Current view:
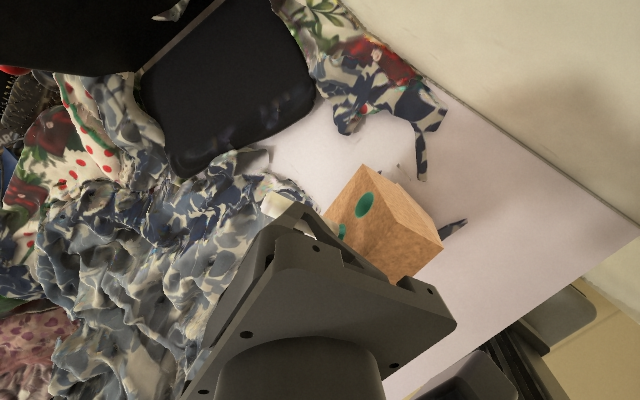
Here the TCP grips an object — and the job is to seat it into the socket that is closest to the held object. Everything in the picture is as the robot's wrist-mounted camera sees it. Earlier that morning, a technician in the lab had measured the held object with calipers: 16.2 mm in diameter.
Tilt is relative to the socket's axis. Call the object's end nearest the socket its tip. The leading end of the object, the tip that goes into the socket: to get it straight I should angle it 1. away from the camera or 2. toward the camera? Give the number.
1
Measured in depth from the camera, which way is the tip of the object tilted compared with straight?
Toward the camera
